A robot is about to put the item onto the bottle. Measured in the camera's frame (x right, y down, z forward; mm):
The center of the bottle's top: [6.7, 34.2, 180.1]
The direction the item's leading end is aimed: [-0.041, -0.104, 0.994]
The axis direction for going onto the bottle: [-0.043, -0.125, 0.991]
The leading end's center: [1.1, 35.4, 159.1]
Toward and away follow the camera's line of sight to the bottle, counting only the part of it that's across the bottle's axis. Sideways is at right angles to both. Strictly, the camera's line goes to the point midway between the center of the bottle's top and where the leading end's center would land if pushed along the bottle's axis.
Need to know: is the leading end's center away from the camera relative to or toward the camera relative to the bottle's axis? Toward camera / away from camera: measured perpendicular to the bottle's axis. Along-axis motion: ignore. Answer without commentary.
Toward
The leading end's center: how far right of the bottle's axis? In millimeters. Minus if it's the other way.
-6.1
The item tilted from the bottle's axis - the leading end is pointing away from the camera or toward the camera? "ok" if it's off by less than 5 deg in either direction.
ok
